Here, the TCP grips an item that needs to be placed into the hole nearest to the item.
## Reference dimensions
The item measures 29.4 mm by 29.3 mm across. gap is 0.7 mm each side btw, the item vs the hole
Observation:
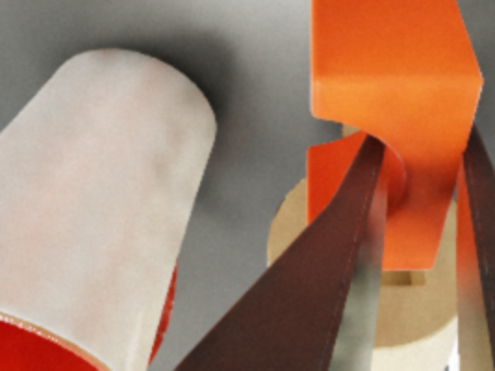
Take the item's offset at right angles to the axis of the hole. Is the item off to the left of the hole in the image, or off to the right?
It's off to the left.

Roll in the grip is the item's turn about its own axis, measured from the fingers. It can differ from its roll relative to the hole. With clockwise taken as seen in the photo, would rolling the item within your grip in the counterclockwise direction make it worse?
Yes

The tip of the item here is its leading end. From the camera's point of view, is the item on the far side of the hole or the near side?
The near side
